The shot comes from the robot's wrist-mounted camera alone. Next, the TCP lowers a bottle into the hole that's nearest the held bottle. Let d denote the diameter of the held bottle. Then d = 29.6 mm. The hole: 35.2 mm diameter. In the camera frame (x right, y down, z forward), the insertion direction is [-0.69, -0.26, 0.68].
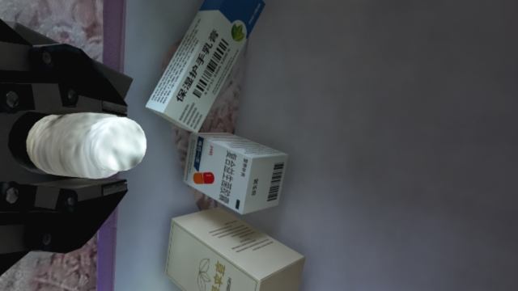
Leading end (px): (58, 144)
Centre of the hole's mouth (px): (51, 140)
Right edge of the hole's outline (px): (88, 132)
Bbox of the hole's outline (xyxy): [8, 105, 89, 173]
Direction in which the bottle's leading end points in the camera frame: [-0.82, 0.00, 0.57]
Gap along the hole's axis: 6 mm
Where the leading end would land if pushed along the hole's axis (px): (55, 141)

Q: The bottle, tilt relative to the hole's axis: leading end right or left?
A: Left

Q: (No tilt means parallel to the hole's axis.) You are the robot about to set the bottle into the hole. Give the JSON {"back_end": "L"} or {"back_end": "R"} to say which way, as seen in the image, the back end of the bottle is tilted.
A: {"back_end": "R"}

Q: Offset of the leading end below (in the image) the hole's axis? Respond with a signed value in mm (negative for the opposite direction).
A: 1

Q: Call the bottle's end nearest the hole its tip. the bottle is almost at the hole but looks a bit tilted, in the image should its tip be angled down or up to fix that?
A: its tip should be angled up.

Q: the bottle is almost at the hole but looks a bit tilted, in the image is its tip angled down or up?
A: its tip is angled down.
